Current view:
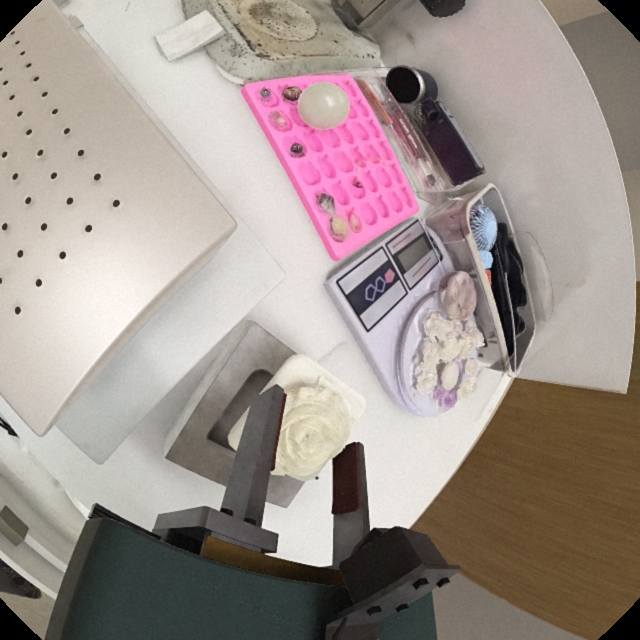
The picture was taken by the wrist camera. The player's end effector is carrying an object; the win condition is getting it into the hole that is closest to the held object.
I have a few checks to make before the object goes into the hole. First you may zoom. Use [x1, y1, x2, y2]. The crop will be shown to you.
[150, 260, 440, 550]
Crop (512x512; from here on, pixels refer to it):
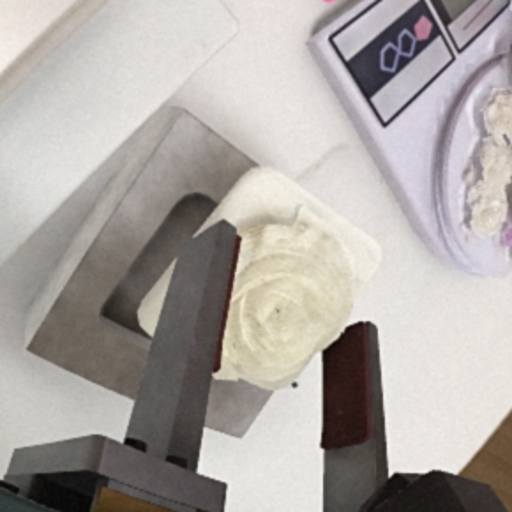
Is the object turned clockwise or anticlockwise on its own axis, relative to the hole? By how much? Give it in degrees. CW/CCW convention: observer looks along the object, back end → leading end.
1 degree clockwise
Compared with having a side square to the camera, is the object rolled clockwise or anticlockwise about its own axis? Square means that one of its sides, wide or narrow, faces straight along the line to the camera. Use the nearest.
Anticlockwise
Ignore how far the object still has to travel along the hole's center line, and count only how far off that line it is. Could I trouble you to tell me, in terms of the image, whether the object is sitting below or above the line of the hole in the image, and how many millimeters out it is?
Above, 19.0 mm
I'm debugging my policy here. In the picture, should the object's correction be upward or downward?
Downward
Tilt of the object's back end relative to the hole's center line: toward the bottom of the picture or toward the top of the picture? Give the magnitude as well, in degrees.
3 degrees down
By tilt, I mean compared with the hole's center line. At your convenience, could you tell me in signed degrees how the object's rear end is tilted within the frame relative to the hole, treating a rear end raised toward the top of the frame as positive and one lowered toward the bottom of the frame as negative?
-3°
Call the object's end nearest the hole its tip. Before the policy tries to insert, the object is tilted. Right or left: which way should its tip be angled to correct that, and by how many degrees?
Left, 4 degrees
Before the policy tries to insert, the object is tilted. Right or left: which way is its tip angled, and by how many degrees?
Right, 4 degrees
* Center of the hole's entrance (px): (204, 290)
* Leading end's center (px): (266, 284)
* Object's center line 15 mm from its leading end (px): (285, 304)
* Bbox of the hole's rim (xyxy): [91, 178, 305, 384]
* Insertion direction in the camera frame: [-0.50, -0.04, 0.87]
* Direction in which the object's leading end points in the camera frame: [-0.43, -0.09, 0.90]
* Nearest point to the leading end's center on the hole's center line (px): (253, 340)
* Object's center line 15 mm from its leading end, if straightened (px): (289, 301)
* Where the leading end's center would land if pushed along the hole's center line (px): (214, 244)
